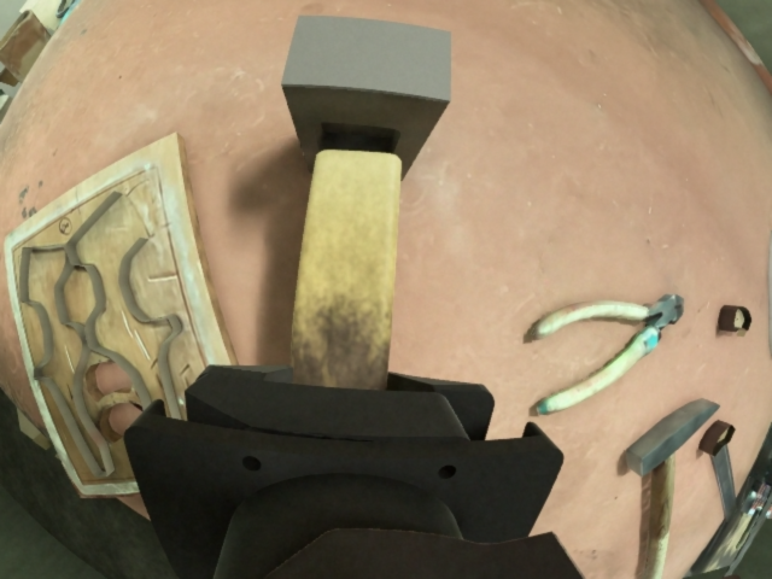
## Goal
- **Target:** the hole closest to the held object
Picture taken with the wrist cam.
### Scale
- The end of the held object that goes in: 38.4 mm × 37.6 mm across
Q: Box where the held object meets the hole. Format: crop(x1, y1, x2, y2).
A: crop(140, 60, 550, 470)
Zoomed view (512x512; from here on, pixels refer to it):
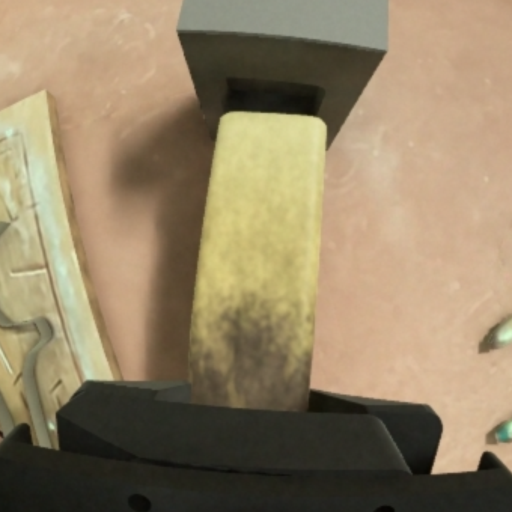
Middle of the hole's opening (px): [270, 102]
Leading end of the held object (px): [276, 130]
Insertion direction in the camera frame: [0.08, -1.00, -0.02]
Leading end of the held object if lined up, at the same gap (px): [267, 129]
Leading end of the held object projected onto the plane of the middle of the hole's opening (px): [279, 102]

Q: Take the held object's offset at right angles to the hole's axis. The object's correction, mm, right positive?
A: -3.4 mm

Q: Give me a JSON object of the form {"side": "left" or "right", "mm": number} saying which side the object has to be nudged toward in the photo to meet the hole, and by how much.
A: {"side": "left", "mm": 3.4}

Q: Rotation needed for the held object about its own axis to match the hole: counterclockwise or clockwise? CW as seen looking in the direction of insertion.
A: Clockwise

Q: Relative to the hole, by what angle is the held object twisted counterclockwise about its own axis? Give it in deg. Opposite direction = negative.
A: 7

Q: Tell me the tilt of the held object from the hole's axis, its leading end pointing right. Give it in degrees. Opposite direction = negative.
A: 1

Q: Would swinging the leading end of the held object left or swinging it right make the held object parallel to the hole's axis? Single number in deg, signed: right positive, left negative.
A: -1
